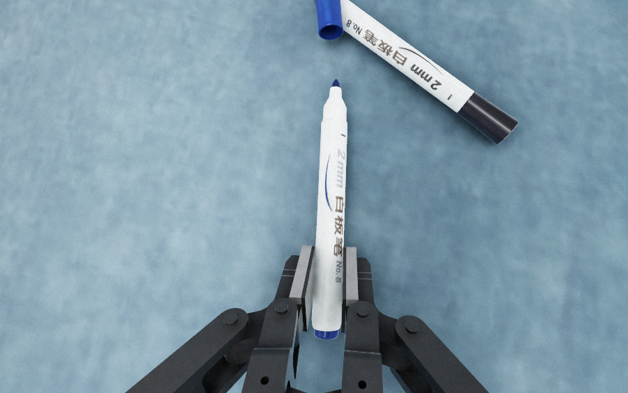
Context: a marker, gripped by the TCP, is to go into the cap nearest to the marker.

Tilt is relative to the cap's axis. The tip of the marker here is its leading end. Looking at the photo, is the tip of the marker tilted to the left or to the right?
To the right.
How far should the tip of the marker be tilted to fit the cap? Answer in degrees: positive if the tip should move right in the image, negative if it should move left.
-8°
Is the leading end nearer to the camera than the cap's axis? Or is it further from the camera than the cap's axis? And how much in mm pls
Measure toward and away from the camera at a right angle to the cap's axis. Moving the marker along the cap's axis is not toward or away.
nearer, 3.1 mm
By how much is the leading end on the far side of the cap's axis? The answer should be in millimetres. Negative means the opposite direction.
-3.1
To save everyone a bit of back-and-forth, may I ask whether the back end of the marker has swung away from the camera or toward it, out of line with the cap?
Toward
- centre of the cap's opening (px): (331, 32)
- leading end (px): (336, 79)
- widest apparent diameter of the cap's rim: 22 px
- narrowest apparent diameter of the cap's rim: 14 px
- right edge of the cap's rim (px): (342, 31)
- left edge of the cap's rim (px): (319, 34)
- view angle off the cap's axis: 58°
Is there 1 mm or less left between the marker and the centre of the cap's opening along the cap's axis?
no
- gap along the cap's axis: 29.0 mm
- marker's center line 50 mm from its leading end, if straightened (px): (345, 167)
